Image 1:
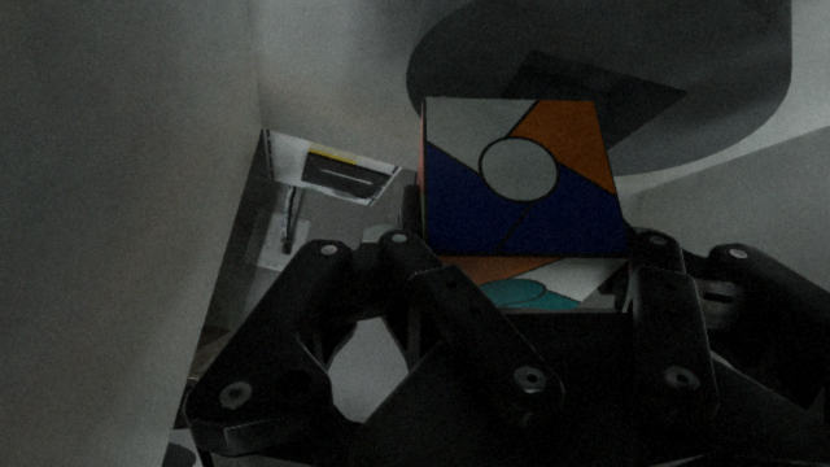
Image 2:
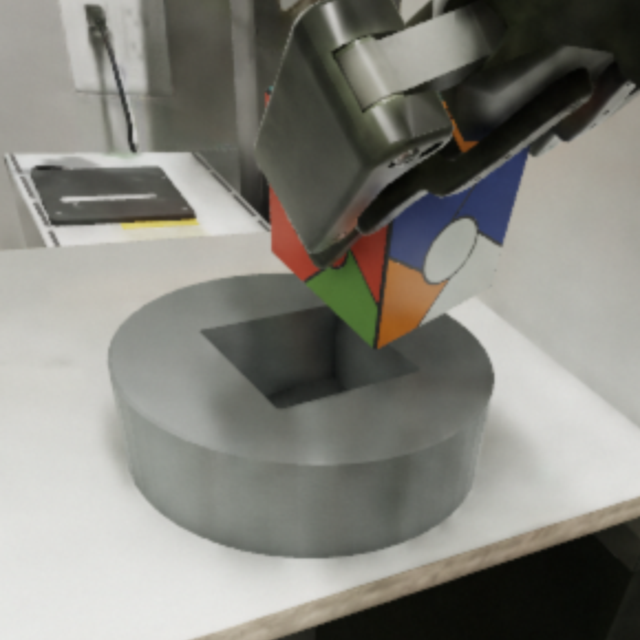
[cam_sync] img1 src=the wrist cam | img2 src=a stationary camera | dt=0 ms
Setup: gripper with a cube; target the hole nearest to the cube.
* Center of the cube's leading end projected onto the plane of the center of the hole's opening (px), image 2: (378, 336)
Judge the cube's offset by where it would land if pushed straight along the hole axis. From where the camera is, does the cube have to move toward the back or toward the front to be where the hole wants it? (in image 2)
front
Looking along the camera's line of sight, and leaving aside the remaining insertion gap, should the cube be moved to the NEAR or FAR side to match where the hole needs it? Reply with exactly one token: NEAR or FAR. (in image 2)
NEAR
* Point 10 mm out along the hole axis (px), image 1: (569, 133)
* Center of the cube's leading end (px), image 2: (383, 270)
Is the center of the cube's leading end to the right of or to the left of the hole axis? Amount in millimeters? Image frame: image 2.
25 mm right
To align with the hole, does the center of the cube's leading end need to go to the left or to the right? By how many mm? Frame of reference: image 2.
25 mm left
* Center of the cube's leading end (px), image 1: (493, 151)
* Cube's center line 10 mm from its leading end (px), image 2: (386, 247)
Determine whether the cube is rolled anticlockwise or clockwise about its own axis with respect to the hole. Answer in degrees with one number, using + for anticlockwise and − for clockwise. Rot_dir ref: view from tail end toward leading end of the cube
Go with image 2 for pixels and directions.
8
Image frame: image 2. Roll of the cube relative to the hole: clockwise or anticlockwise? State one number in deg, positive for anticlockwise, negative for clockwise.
8
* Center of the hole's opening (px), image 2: (310, 350)
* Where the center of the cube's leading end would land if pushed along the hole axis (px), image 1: (503, 92)
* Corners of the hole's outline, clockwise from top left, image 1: (531, 49), (691, 91), (600, 155), (481, 125)
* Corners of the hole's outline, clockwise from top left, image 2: (198, 330), (335, 303), (422, 370), (278, 410)
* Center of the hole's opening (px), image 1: (571, 111)
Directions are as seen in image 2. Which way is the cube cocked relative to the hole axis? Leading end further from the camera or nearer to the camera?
Further
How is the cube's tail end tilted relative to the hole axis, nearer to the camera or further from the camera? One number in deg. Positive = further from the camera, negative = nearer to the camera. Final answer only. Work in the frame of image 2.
-17
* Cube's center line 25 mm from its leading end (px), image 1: (499, 207)
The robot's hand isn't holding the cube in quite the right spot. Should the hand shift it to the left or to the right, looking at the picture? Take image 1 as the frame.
It should shift it to the right.
